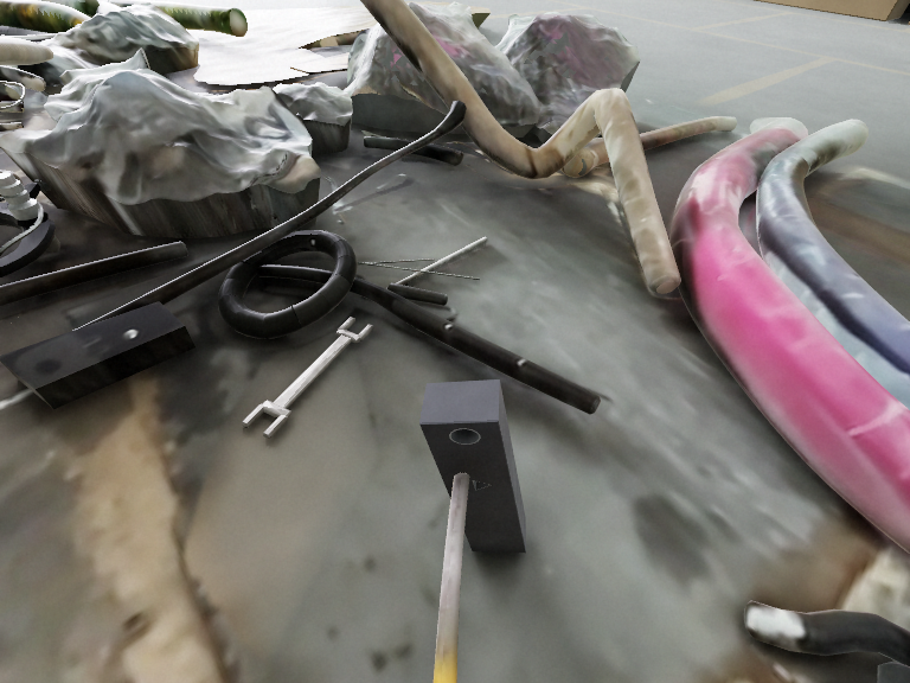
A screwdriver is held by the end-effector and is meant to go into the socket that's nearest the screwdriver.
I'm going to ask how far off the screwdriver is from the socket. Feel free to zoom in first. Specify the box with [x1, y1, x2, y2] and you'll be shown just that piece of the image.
[390, 400, 540, 550]
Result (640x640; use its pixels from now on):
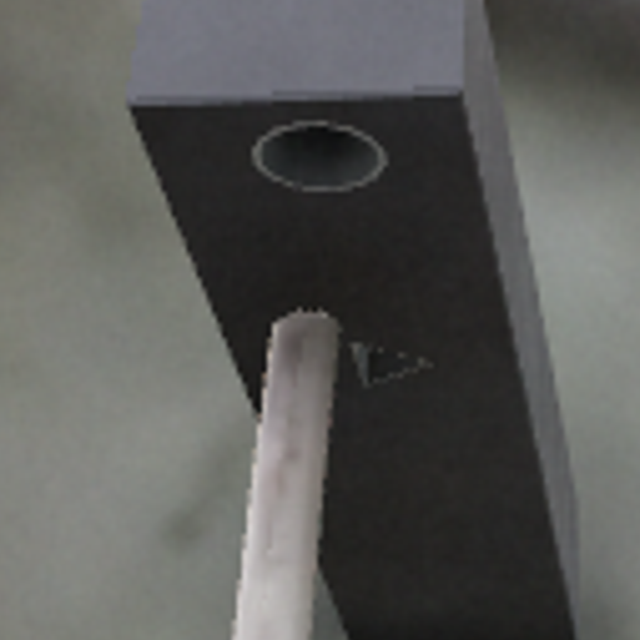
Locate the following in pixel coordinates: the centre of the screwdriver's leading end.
(307, 317)
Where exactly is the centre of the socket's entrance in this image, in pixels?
(319, 157)
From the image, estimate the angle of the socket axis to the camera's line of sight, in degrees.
56°
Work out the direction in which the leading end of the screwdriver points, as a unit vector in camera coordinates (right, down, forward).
[0.10, -0.73, 0.68]
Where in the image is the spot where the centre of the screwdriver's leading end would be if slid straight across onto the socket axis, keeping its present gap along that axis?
(310, 248)
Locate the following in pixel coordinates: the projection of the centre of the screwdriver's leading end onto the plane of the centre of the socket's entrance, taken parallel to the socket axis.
(315, 228)
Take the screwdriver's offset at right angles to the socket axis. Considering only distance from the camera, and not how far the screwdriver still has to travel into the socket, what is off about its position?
It is too far from the camera
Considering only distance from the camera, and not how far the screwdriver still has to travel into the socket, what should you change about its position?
Move it closer to the camera
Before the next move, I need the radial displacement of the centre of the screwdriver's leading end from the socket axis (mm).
9.6 mm
